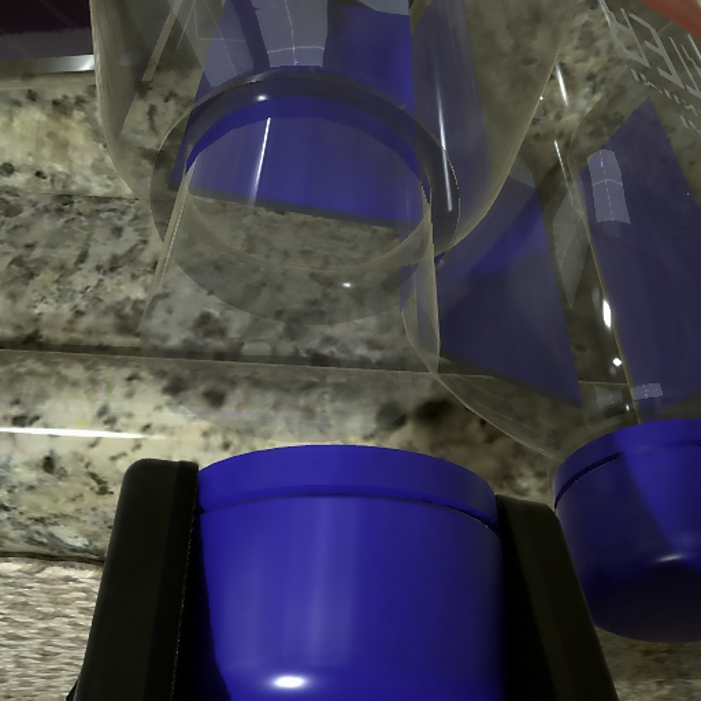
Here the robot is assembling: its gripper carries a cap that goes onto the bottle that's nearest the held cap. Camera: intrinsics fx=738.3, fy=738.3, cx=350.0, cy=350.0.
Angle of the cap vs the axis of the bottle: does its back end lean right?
Yes
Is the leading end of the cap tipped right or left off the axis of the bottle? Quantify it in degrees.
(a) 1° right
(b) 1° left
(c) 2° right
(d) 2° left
d
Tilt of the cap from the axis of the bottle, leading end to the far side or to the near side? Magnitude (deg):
10° to the near side
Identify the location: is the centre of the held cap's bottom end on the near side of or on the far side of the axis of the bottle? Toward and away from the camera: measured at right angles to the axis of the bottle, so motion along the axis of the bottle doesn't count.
Far side
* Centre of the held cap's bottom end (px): [338, 506]
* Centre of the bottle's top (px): [290, 359]
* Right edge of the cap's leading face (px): [491, 511]
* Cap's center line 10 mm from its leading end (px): [336, 610]
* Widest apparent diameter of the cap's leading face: 314 px
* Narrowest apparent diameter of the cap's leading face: 104 px
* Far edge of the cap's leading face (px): [330, 549]
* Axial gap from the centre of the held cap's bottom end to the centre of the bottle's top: 4.8 mm
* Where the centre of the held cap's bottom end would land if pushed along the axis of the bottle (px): [340, 464]
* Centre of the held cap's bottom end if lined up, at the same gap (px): [285, 404]
